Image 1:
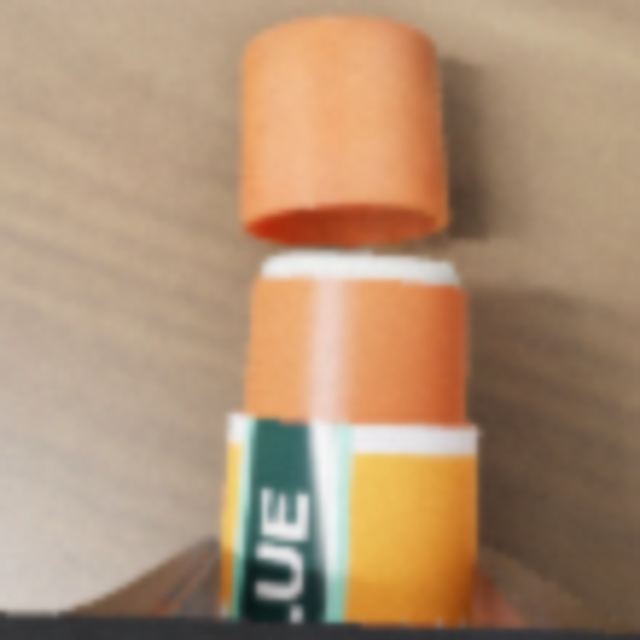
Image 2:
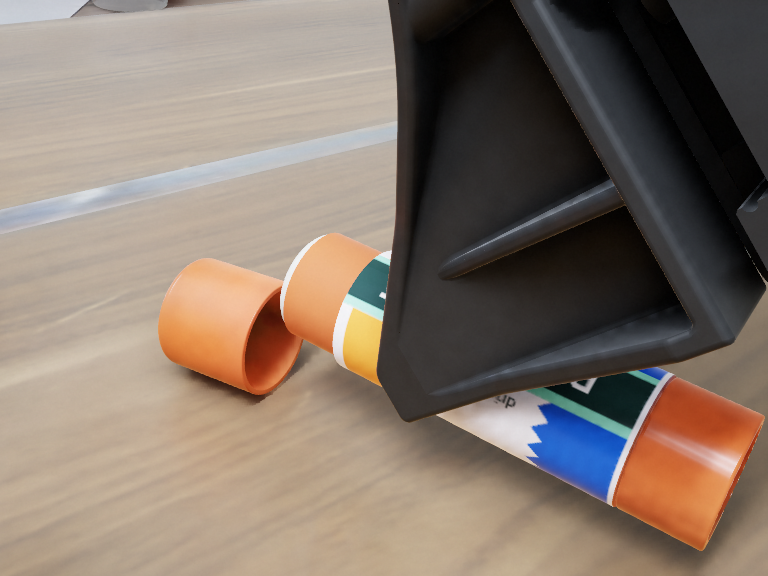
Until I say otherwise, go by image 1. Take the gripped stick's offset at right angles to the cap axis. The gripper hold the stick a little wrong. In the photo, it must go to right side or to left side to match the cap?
Left side

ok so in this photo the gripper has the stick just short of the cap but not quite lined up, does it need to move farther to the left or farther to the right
farther to the left

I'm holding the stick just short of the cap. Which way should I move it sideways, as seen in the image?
Left.

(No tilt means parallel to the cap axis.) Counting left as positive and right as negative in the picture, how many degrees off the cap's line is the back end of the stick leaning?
5°

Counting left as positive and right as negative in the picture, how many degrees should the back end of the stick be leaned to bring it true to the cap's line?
-5°

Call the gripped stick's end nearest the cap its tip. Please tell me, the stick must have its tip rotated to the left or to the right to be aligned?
To the left.

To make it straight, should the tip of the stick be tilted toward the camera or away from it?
The tip should be tilted 5° away from the camera.

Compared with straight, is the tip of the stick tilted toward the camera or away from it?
The tip is tilted 5° toward the camera.

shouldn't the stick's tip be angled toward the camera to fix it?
no

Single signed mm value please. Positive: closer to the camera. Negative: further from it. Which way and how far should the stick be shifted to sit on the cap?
-17.3

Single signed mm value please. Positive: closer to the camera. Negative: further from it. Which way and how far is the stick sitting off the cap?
17.3
